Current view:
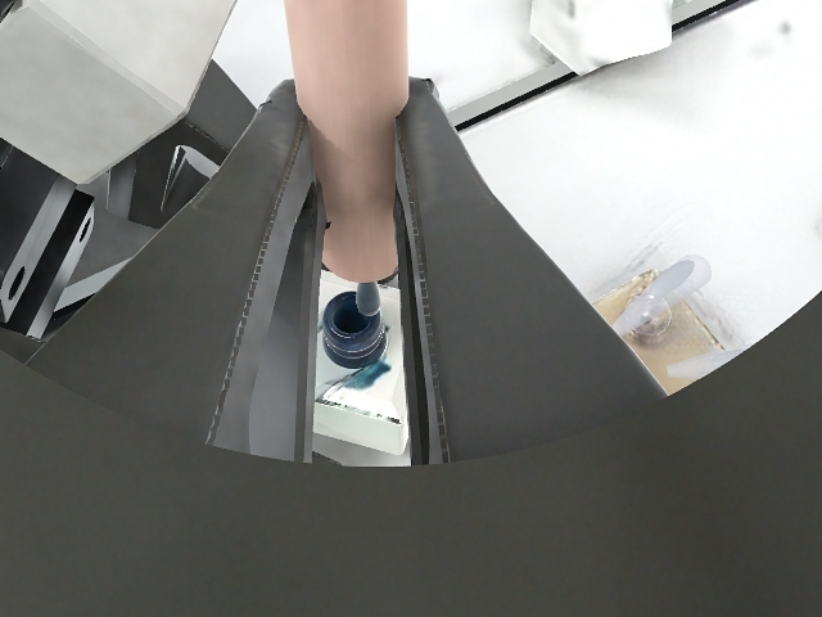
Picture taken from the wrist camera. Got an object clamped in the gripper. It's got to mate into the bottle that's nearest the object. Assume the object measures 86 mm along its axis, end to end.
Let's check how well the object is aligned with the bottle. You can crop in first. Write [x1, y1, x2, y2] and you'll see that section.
[310, 210, 470, 370]
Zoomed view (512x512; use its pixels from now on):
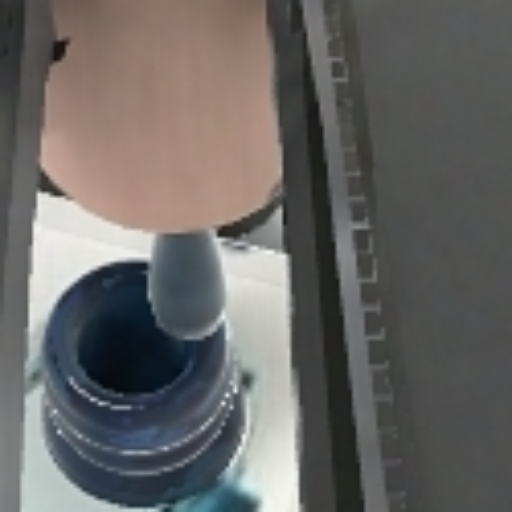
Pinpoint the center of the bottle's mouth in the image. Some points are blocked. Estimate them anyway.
(134, 335)
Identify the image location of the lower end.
(189, 315)
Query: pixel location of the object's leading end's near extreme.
(193, 348)
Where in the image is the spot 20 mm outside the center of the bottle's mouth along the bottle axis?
(115, 188)
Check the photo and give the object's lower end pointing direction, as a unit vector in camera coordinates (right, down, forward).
[-0.01, 0.44, 0.90]
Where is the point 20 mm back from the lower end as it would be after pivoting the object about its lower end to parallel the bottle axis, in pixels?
(177, 162)
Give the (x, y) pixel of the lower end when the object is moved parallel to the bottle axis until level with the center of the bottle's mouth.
(192, 342)
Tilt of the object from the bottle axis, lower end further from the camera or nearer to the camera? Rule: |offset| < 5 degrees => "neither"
neither
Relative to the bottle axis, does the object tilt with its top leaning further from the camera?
yes
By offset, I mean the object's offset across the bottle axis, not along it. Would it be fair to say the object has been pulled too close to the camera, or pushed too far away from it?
pulled
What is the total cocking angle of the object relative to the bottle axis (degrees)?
2
